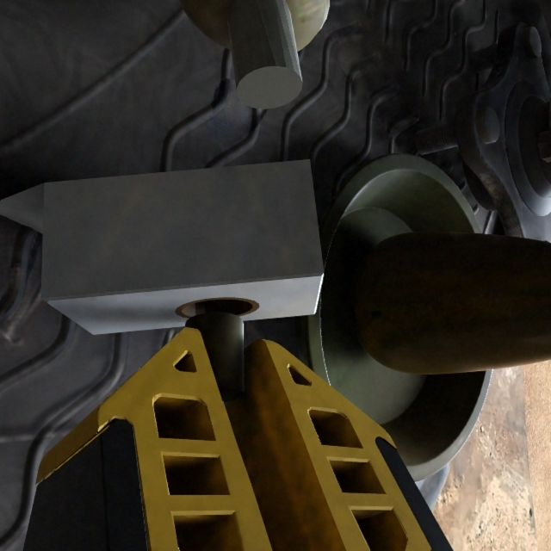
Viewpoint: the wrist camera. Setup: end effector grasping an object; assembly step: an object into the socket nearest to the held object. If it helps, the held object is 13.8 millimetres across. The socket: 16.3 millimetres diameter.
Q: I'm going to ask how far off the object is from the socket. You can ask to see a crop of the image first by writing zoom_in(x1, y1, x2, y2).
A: zoom_in(120, 270, 260, 410)
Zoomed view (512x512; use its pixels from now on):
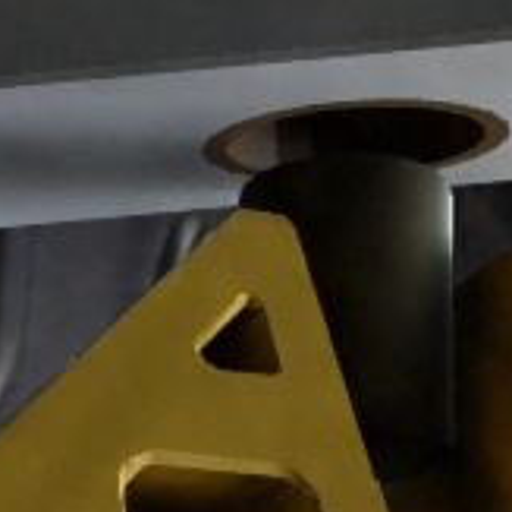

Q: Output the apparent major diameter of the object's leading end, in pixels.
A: 211 px

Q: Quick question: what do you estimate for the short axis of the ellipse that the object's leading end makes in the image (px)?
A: 78 px

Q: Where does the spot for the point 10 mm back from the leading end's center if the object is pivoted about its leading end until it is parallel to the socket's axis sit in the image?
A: [354, 344]

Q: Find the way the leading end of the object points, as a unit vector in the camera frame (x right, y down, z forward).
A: [-0.07, -0.90, 0.44]

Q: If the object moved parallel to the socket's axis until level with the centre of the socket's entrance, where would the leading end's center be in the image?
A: [343, 164]

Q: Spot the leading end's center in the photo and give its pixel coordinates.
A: [345, 191]

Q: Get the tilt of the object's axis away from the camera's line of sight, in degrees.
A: 68°

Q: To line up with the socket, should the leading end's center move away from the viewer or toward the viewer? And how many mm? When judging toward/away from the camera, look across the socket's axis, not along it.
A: Toward, 5.1 mm

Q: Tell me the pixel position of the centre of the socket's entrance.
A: [357, 143]

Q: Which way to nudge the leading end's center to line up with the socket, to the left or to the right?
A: Right

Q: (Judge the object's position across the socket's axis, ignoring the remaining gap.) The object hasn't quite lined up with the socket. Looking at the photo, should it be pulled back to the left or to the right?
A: It should be pulled back to the right.

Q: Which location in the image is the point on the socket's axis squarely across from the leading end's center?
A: [359, 170]

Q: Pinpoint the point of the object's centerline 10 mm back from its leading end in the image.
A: [349, 339]

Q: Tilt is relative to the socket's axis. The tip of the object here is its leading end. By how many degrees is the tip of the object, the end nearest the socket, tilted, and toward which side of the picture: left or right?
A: 2° to the right

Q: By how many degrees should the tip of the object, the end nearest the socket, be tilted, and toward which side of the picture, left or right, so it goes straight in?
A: 2° to the left

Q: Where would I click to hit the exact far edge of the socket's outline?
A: [359, 175]

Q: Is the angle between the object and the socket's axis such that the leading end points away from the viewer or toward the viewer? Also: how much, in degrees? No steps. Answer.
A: Away, 8°

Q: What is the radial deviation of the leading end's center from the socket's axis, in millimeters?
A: 5.2 mm
